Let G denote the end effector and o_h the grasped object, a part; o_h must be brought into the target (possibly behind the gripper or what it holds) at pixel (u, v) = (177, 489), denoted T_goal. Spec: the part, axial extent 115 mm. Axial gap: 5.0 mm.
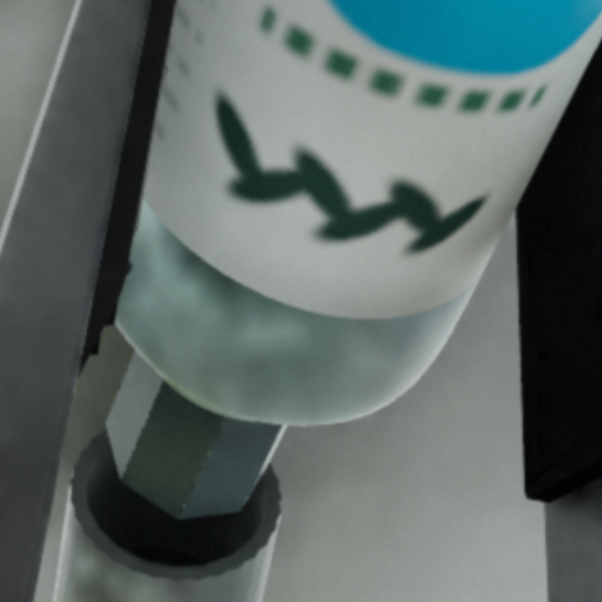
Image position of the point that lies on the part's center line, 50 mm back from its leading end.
[328, 119]

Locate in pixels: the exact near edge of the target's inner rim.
[163, 565]

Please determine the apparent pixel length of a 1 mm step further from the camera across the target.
6.8

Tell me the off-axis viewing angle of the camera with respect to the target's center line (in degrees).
44 degrees

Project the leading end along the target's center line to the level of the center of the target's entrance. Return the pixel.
[181, 477]

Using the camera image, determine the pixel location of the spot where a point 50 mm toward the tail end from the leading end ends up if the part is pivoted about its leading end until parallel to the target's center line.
[254, 75]

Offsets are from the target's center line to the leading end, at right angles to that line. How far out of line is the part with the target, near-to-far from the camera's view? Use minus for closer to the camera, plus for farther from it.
+1.9 mm

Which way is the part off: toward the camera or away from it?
Away from the camera, 1.9 mm.

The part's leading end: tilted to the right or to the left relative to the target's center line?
Left

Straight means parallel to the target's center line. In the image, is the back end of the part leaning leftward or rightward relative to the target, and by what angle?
Rightward, 9°

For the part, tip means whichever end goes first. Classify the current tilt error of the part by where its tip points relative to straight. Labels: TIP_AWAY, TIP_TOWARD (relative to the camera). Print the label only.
TIP_AWAY

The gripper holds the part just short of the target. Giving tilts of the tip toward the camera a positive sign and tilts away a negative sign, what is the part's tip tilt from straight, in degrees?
-5°

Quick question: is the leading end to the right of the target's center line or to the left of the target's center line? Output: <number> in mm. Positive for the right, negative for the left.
0.2

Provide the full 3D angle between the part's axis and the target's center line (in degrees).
11 degrees
